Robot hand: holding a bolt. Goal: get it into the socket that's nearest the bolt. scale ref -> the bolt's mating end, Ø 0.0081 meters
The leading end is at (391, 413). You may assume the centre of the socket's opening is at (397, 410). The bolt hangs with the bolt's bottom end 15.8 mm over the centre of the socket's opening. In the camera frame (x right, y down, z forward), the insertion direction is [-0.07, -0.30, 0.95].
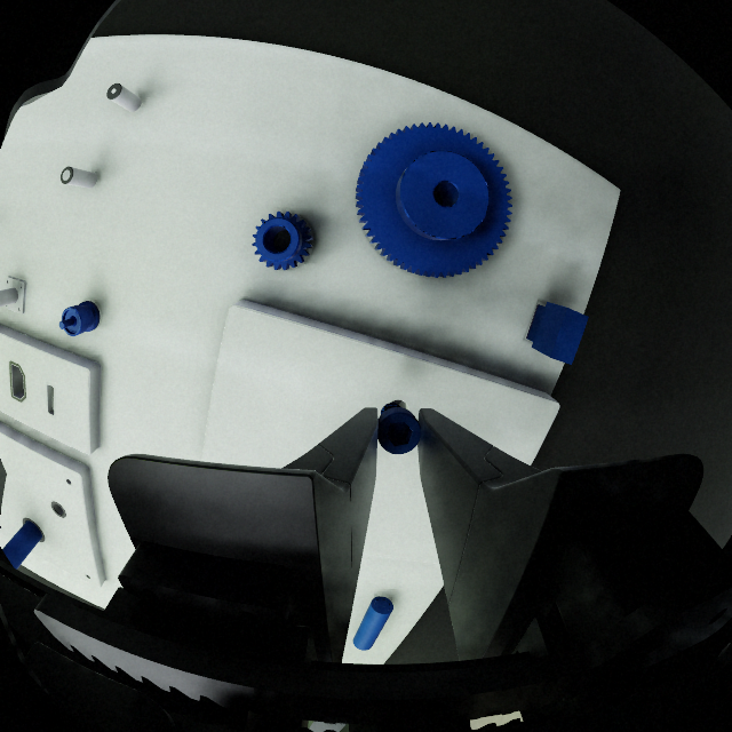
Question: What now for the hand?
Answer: Tilt the bolt's rear end 13.3° to the far side, pivoting on its leading end. Shift the bolt 3 mm right and 7 mm to the far side. Then slide it straight in.
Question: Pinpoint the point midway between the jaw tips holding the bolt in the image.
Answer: (396, 424)
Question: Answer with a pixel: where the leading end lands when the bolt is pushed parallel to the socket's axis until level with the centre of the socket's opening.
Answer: (386, 396)
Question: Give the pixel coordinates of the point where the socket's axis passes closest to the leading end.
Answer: (404, 427)
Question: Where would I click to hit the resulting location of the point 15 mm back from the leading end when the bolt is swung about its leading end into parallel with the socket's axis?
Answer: (398, 432)
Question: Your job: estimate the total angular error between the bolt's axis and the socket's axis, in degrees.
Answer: 13.3
